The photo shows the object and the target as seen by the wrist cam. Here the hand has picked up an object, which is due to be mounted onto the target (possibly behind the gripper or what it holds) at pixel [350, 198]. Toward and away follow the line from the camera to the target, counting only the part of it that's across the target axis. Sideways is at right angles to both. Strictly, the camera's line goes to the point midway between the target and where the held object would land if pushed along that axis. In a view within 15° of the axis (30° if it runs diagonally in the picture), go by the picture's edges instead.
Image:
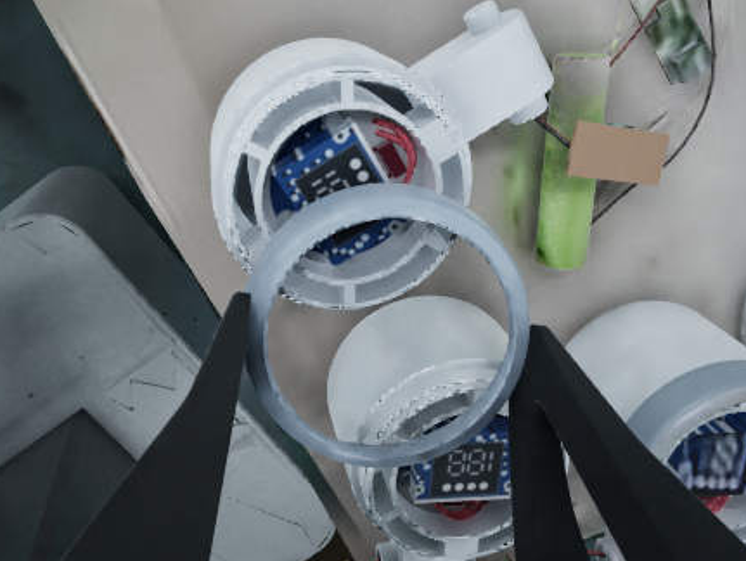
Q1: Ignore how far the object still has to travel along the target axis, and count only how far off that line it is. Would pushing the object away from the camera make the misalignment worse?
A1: Yes
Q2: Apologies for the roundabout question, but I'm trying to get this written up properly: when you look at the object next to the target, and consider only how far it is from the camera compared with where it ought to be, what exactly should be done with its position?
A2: Move it closer to the camera
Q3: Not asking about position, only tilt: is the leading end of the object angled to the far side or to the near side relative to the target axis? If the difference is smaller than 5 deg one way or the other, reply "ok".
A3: far side
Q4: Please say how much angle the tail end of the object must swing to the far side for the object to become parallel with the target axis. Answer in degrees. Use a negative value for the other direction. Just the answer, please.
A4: 8
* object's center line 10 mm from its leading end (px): (389, 338)
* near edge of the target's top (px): (291, 89)
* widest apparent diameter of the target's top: 246 px
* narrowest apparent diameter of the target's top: 231 px
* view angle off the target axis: 19 deg
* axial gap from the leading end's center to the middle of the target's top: 6.6 mm
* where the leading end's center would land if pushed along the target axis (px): (375, 308)
